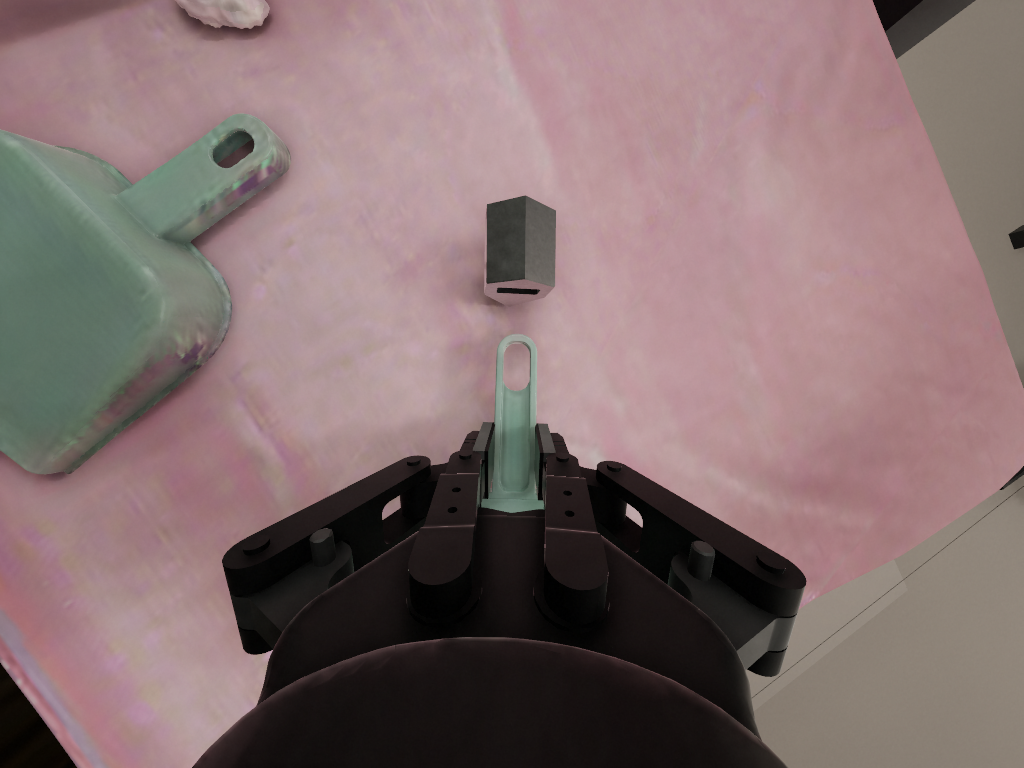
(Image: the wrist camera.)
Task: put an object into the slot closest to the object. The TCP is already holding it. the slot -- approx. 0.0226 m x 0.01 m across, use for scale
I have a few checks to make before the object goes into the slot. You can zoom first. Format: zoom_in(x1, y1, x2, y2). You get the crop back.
zoom_in(400, 210, 680, 490)
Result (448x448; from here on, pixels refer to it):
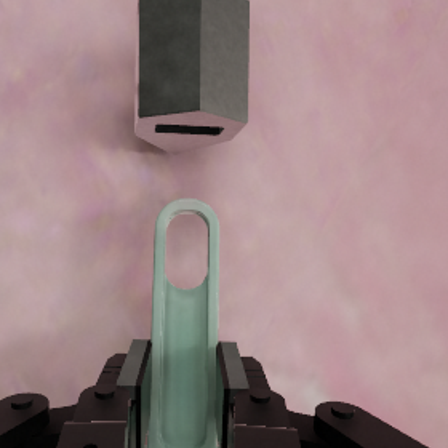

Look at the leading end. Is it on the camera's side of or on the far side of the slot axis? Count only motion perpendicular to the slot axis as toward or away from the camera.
camera's side

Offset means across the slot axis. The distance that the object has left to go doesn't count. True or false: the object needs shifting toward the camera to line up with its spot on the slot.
False

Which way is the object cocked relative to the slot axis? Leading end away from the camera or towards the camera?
away

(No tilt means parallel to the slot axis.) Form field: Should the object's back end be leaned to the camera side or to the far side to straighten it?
The back end should be leaned 2° to the far side.

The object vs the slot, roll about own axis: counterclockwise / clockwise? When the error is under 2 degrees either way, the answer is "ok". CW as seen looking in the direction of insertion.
counterclockwise

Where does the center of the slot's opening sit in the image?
(188, 129)

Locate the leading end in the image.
(187, 199)

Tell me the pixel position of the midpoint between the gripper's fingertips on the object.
(183, 376)

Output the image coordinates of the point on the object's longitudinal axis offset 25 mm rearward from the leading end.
(186, 276)

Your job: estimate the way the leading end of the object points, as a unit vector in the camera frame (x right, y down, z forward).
[0.02, -1.00, 0.02]

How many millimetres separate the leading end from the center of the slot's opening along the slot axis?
23.7 mm

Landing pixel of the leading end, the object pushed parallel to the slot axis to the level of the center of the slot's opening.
(188, 126)
